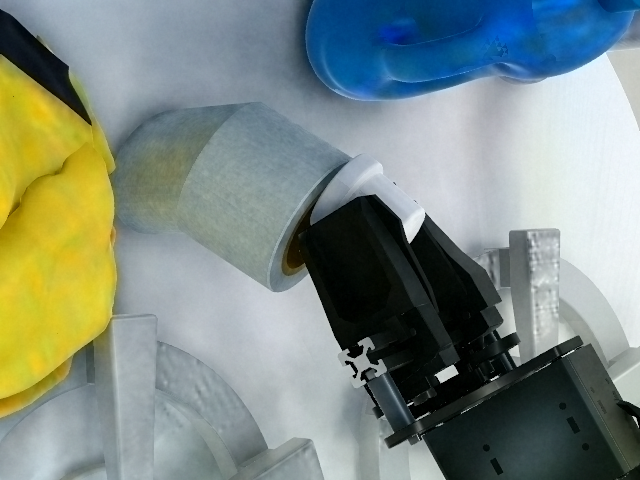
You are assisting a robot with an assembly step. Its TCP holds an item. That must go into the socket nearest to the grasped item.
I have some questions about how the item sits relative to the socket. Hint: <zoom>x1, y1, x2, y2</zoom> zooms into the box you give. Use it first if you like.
<zoom>210, 70, 470, 330</zoom>
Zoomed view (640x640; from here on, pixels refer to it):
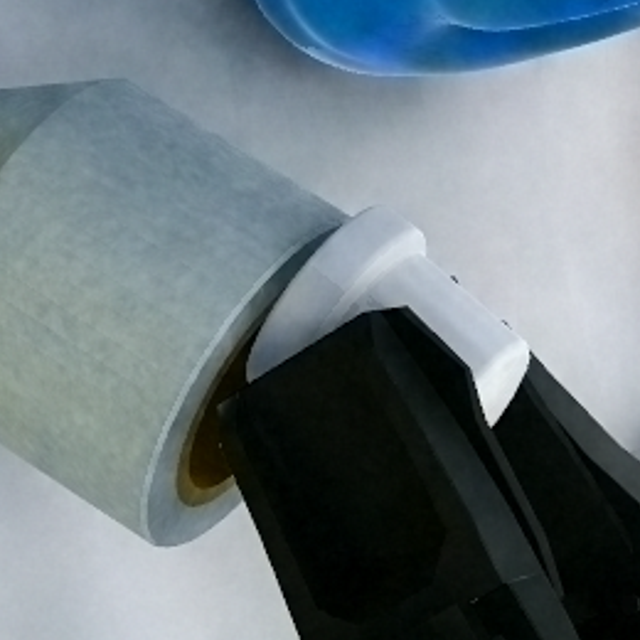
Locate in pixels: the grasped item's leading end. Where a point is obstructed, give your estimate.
(316, 293)
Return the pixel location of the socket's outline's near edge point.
(228, 367)
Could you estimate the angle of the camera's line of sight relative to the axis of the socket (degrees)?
72 deg
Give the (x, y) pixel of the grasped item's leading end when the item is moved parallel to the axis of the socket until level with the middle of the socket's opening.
(302, 285)
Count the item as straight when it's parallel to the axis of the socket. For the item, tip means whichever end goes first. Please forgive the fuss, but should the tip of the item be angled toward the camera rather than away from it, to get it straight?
No
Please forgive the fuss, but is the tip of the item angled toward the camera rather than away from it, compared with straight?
Yes
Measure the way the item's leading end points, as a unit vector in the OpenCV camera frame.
[-0.76, -0.60, 0.25]
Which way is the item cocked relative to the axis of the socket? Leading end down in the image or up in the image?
up
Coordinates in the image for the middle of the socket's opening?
(261, 386)
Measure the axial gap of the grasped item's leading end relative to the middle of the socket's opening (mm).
1.9 mm
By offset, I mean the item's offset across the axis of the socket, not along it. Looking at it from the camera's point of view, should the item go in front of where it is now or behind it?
behind
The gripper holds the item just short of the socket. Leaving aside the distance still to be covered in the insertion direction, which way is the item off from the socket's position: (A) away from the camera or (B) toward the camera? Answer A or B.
B
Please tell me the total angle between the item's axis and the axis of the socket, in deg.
6 deg
